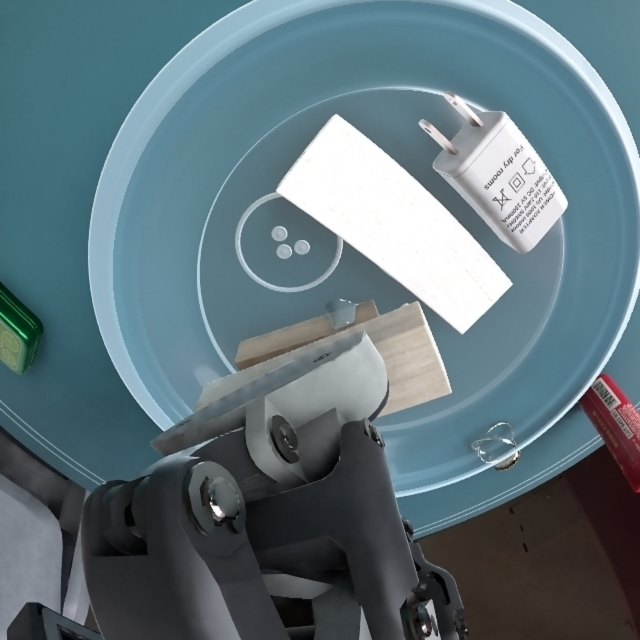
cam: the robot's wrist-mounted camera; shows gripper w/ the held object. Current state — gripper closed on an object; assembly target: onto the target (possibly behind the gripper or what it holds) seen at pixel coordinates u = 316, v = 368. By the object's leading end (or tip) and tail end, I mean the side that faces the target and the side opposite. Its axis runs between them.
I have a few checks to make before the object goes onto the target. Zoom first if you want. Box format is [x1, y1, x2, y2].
[150, 170, 500, 520]
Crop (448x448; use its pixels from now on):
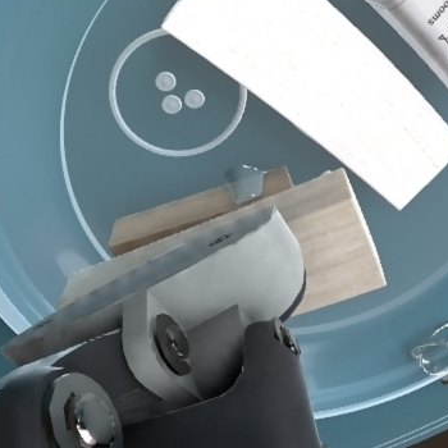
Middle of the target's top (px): (213, 254)
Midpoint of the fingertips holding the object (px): (200, 287)
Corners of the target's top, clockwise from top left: (105, 246), (295, 187), (315, 259), (146, 306)
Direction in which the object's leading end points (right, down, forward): [0.11, -0.52, 0.85]
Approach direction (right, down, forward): [-0.04, -0.54, 0.84]
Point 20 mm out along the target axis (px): (215, 301)
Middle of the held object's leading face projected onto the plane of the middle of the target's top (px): (212, 247)
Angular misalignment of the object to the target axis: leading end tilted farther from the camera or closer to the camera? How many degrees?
Farther, 1.3°
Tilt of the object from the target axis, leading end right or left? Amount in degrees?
Right, 8.4°
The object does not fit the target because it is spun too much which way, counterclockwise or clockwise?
counterclockwise
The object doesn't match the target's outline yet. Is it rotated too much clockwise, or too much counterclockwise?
It's rotated too much counterclockwise.
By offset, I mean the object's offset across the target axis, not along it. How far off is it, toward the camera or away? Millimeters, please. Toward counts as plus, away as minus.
+3 mm
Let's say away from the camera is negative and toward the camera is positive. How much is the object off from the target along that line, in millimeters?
+3 mm
